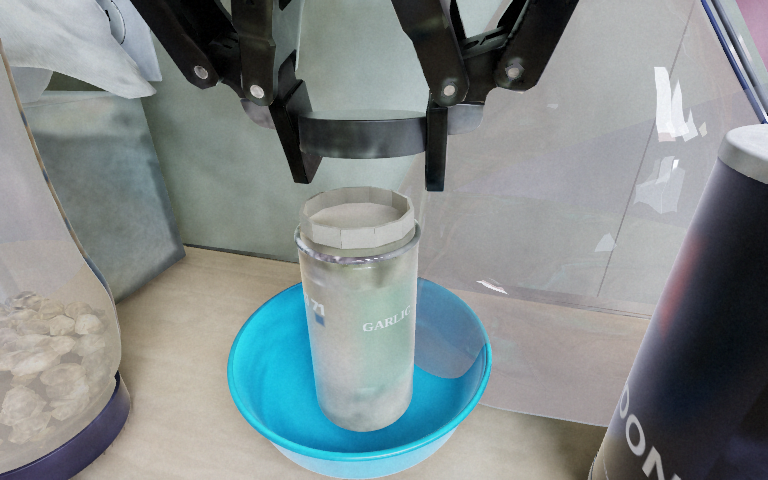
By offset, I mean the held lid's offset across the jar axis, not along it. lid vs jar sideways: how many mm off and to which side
3.9 mm, right

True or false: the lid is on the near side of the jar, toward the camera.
False

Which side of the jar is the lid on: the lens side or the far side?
the far side

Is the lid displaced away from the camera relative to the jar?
Yes

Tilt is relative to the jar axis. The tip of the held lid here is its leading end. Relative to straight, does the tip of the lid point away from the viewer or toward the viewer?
toward
